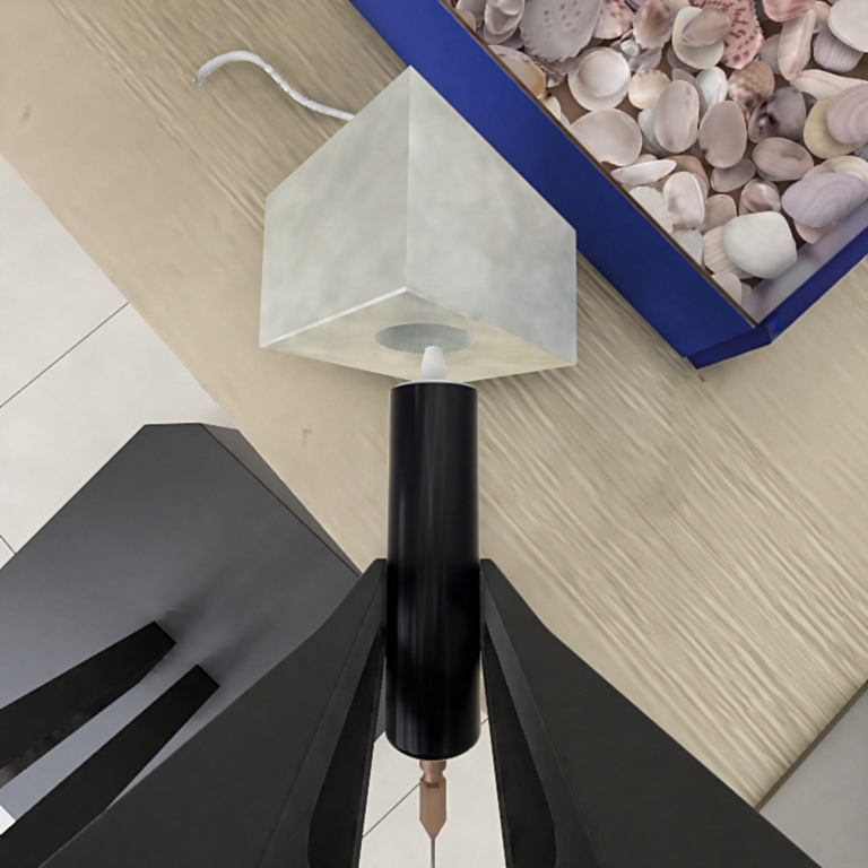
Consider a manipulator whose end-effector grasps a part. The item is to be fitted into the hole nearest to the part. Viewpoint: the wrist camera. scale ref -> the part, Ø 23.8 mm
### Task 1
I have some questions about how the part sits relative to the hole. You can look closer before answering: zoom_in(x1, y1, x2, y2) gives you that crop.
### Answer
zoom_in(250, 250, 710, 710)
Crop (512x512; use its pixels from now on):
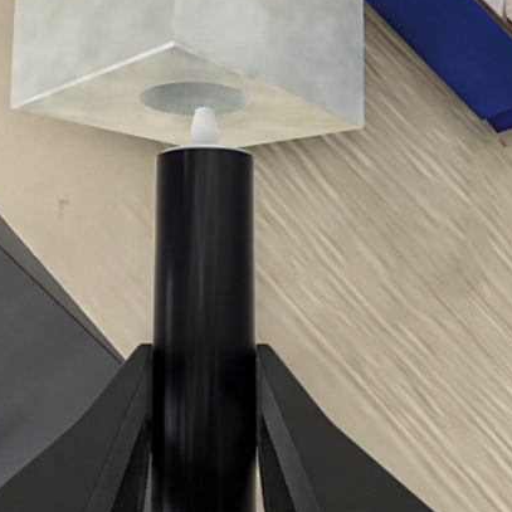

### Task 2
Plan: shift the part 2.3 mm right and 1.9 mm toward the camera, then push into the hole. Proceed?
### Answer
No. That move goes the wrong way. Shift the part 2.3 mm left and 1.9 mm toward the camera. Then slide it straight in.

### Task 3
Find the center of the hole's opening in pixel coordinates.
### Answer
x=195, y=100

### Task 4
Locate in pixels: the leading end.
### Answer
x=204, y=110

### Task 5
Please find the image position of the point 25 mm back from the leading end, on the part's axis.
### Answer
x=204, y=212

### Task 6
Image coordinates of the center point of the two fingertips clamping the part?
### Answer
x=204, y=363

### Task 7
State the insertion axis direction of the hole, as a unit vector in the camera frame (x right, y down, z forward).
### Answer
[0.02, -1.00, 0.07]

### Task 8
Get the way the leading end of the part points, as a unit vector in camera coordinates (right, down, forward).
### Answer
[0.00, -1.00, 0.10]

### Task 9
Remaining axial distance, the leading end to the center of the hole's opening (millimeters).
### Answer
1.7 mm

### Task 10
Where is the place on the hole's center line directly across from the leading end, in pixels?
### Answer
x=195, y=107

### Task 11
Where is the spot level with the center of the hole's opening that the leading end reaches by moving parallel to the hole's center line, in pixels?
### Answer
x=204, y=103

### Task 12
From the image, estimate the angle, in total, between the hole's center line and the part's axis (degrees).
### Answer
2
